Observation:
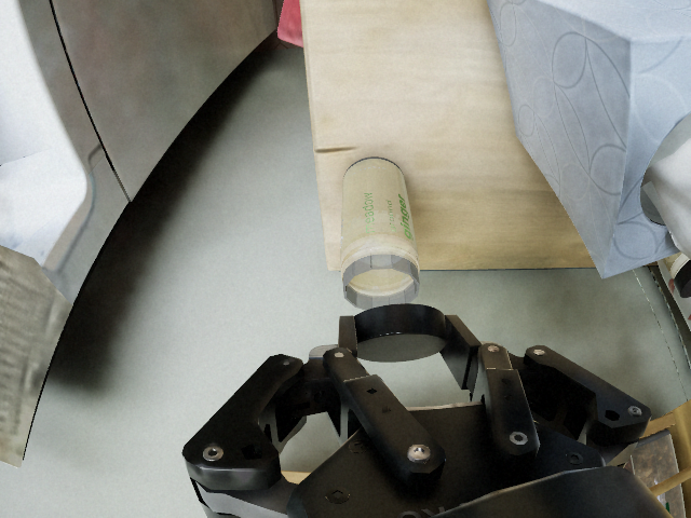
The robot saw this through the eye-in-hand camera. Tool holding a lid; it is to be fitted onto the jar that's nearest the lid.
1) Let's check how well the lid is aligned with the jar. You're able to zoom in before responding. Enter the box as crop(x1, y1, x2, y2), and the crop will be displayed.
crop(330, 250, 490, 410)
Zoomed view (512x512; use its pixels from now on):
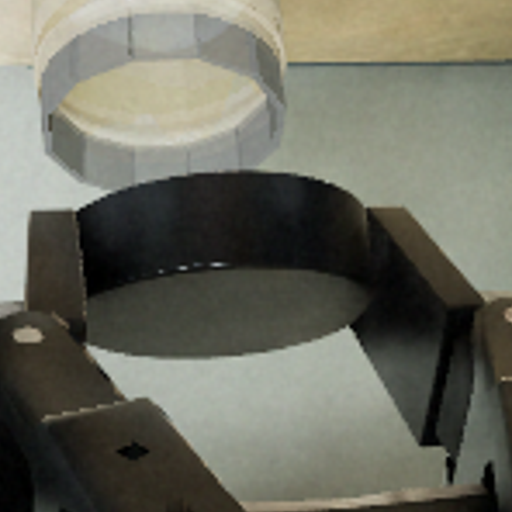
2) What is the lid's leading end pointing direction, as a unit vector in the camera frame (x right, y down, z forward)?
[0.00, -0.85, 0.53]
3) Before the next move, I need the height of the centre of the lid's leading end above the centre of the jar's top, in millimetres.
22 mm
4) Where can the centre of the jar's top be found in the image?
[163, 132]
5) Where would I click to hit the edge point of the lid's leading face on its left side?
[59, 244]
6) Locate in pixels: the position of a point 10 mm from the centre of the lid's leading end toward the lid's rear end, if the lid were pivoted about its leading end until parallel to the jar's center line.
[217, 290]
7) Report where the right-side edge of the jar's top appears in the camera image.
[287, 122]
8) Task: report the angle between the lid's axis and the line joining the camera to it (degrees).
69°
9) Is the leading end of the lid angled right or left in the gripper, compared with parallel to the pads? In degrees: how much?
0°
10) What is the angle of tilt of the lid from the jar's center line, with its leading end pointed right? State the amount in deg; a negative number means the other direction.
0
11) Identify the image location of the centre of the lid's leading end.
[213, 234]
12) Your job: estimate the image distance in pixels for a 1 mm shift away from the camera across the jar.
3.4
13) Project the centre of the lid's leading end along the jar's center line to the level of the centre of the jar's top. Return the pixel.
[204, 121]
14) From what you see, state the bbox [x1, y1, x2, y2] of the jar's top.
[41, 54, 286, 196]
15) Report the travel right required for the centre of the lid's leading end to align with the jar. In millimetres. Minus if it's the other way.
-7
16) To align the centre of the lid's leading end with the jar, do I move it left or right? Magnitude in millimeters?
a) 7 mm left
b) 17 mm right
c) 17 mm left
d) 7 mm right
a
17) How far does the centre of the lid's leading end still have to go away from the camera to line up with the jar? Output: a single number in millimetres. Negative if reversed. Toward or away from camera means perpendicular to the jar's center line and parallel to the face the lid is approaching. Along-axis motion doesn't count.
+2
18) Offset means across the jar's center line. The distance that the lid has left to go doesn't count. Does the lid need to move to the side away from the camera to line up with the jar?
Yes
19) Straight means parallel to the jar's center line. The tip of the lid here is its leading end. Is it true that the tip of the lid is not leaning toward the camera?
No
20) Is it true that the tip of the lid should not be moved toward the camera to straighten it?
Yes
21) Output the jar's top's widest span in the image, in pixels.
246 px
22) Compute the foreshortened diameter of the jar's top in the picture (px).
142 px
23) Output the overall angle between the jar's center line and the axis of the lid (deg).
9°
